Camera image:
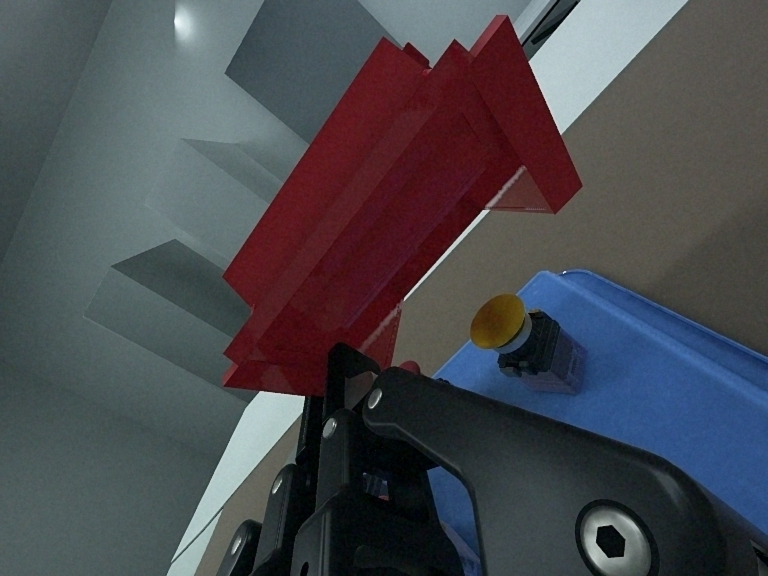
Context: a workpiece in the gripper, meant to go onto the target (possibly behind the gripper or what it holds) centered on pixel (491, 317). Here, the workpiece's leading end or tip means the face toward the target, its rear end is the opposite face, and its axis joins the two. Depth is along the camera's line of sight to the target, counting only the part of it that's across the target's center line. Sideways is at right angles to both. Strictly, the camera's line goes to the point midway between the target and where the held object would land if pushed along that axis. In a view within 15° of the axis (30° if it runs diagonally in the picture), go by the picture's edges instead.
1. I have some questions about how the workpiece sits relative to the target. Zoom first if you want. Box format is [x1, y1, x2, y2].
[330, 110, 720, 500]
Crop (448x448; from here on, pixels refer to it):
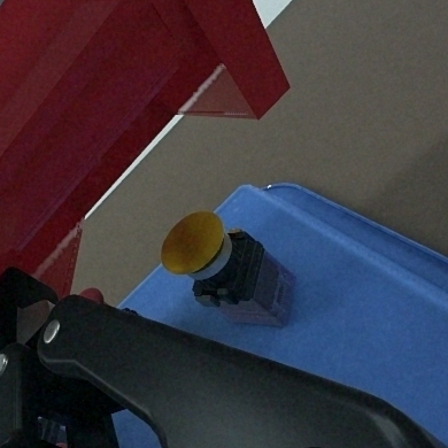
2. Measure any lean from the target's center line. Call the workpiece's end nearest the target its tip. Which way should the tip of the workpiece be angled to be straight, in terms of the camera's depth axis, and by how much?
Away from the camera, 12°
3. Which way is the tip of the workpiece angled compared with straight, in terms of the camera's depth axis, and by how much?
Toward the camera, 12°
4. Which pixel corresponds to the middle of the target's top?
(185, 238)
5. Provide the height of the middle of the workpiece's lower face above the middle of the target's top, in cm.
4.22 cm
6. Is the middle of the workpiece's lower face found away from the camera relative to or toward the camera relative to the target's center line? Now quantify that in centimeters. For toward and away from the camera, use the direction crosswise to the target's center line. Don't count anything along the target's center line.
Toward, 0.01 cm
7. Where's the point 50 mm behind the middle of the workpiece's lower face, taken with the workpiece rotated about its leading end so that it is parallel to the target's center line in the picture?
(59, 122)
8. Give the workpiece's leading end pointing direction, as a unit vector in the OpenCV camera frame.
[0.77, 0.64, 0.07]
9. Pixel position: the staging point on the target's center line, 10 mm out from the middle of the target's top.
(172, 227)
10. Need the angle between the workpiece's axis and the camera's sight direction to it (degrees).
79 degrees
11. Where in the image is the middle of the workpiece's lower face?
(135, 185)
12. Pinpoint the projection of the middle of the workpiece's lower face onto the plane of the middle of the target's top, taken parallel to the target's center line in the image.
(191, 231)
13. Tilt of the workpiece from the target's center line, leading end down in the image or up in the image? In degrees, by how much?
Down, 1 degree
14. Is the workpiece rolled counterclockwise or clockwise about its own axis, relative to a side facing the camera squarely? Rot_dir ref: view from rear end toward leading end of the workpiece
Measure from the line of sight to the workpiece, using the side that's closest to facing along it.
Clockwise
